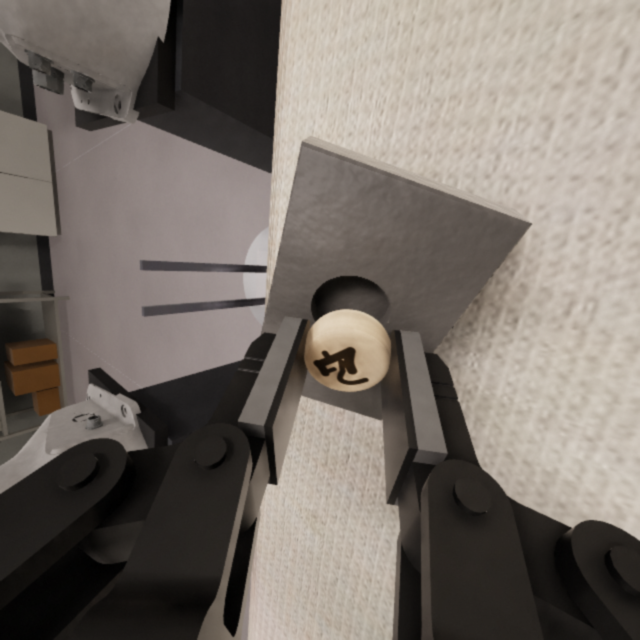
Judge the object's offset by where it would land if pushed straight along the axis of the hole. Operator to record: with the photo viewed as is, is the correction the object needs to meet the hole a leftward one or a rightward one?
Leftward
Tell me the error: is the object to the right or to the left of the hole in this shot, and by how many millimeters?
To the right, 1 millimeter
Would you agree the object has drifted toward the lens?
No
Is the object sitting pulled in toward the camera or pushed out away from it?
Pushed out away from the camera, 3 mm.
